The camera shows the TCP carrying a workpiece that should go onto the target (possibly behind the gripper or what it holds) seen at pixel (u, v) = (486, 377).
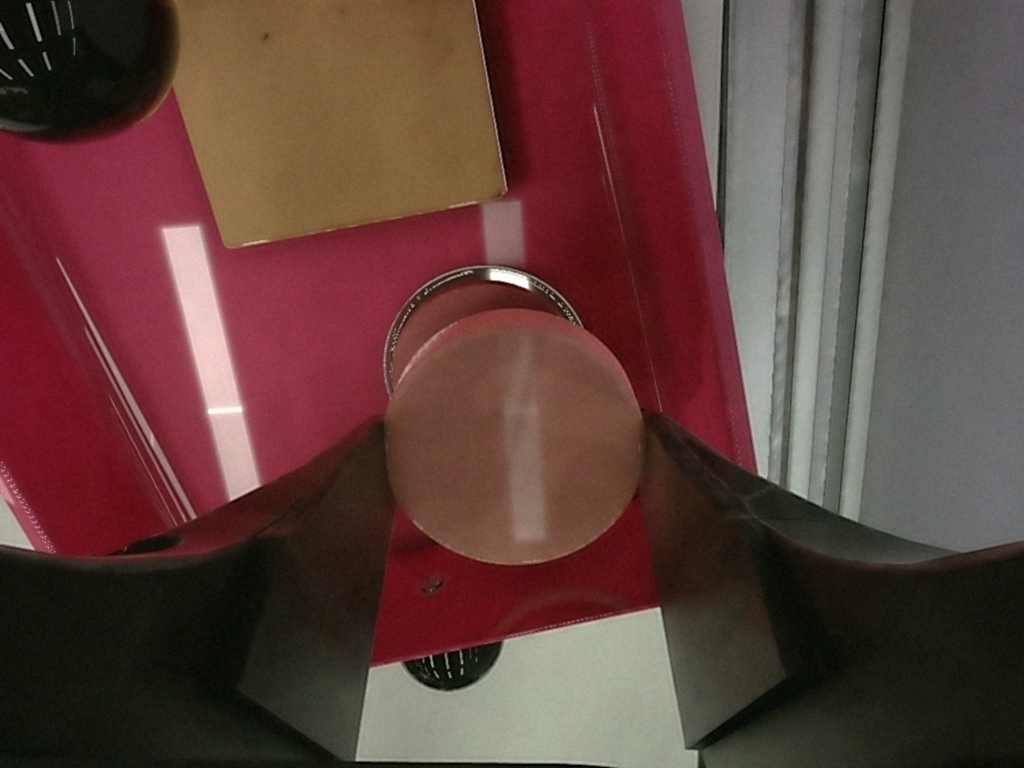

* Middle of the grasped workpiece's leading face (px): (513, 428)
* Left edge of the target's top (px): (390, 370)
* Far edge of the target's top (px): (480, 463)
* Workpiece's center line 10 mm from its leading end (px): (513, 447)
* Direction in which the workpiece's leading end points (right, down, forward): [0.02, -0.34, 0.94]
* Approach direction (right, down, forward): [0.01, -0.34, 0.94]
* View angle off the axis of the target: 19°
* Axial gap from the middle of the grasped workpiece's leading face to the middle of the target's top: 21.5 mm
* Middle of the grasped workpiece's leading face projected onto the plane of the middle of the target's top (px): (514, 395)
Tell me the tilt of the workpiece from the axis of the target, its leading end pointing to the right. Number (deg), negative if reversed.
0
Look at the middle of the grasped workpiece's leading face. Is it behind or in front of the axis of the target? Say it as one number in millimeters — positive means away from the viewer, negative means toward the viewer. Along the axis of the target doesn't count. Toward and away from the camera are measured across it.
4.1
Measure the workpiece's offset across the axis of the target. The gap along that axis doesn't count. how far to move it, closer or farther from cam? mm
closer, 4.1 mm
